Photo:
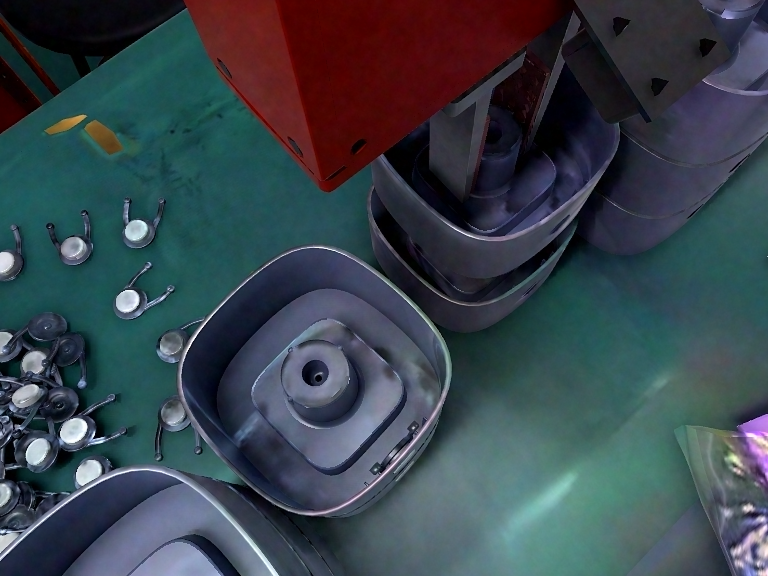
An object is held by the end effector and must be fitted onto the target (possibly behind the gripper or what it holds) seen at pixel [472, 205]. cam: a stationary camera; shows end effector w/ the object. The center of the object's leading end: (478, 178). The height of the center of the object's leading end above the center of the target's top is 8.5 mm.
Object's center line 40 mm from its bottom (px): (491, 128)
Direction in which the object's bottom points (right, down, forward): [0.03, 0.31, 0.95]
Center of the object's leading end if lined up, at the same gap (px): (473, 196)
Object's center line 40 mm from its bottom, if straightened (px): (490, 124)
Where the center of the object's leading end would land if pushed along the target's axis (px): (476, 188)
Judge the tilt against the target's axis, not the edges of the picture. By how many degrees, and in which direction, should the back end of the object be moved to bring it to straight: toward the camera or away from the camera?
2°, away from the camera
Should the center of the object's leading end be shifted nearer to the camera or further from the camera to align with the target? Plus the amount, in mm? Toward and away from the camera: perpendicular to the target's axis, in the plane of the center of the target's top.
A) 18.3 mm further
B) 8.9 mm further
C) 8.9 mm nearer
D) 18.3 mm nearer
C
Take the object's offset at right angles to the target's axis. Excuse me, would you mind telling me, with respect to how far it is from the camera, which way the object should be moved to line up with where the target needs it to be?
Nearer the camera
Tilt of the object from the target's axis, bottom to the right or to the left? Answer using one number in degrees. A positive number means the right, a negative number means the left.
-1
